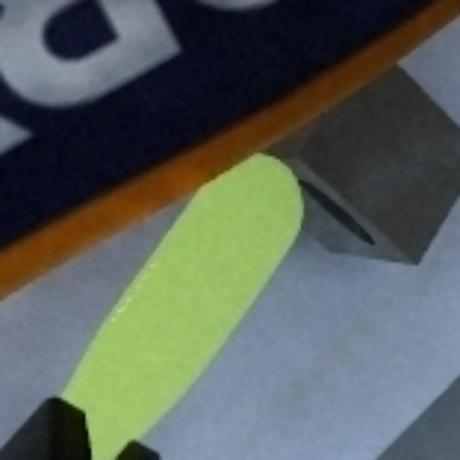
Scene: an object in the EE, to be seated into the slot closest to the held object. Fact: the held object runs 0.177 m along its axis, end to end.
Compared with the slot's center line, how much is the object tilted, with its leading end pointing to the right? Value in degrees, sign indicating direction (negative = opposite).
2

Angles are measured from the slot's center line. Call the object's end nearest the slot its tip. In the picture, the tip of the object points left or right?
right

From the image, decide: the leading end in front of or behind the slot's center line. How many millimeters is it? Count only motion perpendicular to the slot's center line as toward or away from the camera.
Hard to tell from this view: somewhere between 19.0 mm in front and 9.0 mm in front. A closer look or another angle would help.

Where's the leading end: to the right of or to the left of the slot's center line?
Left

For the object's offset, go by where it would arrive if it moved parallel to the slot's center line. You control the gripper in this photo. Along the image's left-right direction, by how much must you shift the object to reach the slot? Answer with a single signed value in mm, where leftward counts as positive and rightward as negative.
-14.4 mm
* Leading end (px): [284, 164]
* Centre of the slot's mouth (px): [337, 212]
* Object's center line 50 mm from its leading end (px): [131, 370]
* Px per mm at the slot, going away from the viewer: 1.3
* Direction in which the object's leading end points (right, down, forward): [0.59, -0.80, -0.11]
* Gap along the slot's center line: 2.4 mm
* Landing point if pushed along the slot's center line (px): [290, 155]
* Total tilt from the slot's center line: 5 degrees
